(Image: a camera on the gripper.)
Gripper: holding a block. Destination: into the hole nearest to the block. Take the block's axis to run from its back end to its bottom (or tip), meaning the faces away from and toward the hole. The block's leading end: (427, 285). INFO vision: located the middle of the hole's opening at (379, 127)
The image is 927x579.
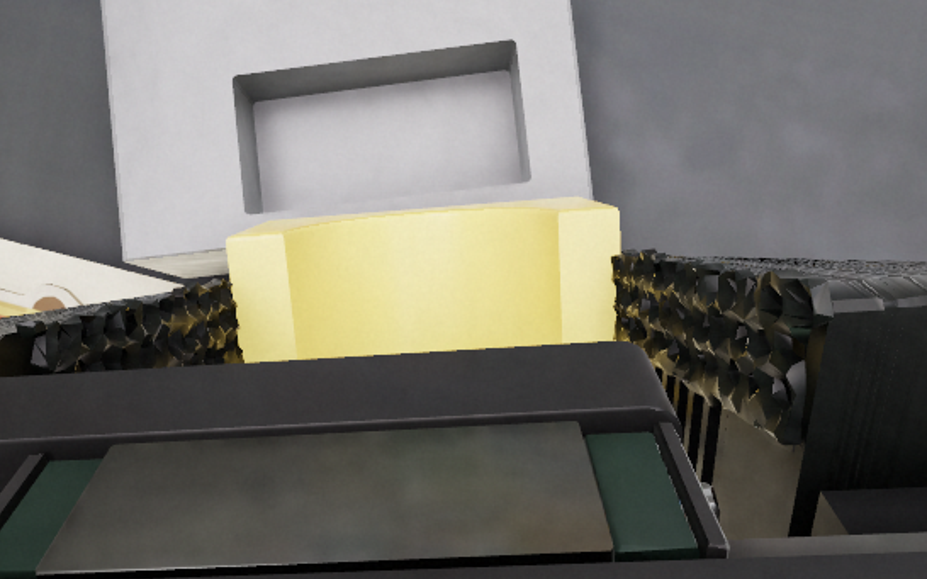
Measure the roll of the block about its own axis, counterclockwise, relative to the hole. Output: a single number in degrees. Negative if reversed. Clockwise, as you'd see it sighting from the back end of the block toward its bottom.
-2

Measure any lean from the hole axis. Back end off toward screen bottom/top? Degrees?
Toward screen bottom, 15°

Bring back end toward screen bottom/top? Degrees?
Toward screen top, 15°

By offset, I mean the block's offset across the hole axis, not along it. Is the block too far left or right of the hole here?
right

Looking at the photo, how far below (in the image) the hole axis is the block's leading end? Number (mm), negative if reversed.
33.0

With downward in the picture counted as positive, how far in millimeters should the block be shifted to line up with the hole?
-33.0 mm

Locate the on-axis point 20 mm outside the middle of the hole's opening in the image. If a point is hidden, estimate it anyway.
(368, 94)

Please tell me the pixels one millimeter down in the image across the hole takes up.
4.9

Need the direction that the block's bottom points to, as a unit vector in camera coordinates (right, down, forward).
[0.05, -0.21, 0.98]

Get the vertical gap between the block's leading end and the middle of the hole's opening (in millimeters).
10.2

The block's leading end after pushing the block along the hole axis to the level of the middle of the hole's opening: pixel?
(428, 289)

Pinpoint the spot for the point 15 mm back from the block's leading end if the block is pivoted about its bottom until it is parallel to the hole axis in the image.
(424, 277)
